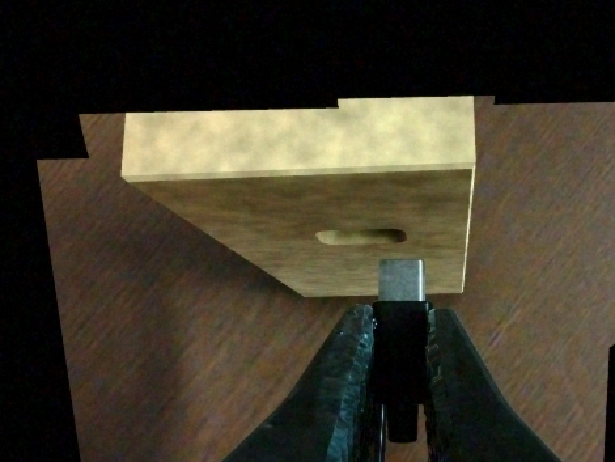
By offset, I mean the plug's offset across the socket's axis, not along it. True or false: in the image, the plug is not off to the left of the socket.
True
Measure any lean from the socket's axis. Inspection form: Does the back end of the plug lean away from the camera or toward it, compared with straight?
The back end leans 4° away from the camera.
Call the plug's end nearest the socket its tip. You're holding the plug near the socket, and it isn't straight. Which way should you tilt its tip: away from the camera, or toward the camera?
away
